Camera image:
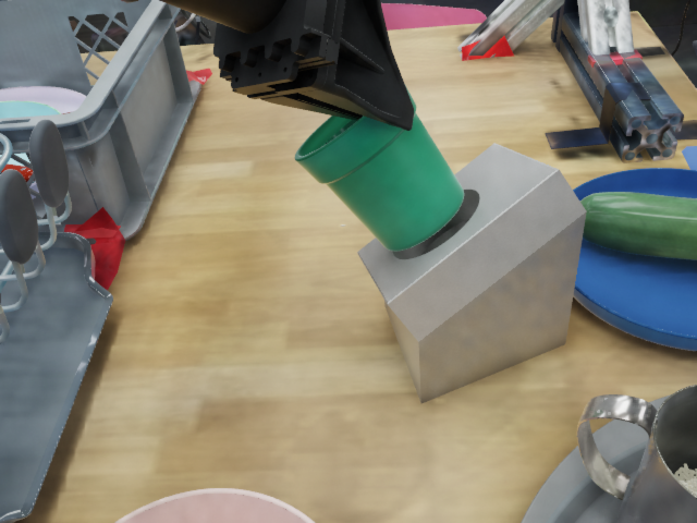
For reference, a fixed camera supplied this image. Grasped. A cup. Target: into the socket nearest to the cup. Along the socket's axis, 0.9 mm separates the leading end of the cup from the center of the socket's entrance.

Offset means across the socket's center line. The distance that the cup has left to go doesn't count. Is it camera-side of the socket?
No.
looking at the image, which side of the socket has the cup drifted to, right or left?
left
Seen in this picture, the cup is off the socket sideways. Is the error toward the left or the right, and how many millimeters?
Toward the left, 3.3 mm
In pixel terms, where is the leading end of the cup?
(426, 221)
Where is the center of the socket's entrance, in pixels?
(434, 223)
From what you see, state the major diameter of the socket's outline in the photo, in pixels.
105
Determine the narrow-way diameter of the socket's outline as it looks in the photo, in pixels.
39
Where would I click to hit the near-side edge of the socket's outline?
(447, 240)
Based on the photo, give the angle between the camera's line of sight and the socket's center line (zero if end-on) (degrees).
68
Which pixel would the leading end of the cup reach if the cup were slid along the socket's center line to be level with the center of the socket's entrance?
(427, 222)
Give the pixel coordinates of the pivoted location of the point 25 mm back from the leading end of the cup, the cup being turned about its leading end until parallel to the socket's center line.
(402, 190)
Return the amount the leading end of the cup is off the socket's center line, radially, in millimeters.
9.2
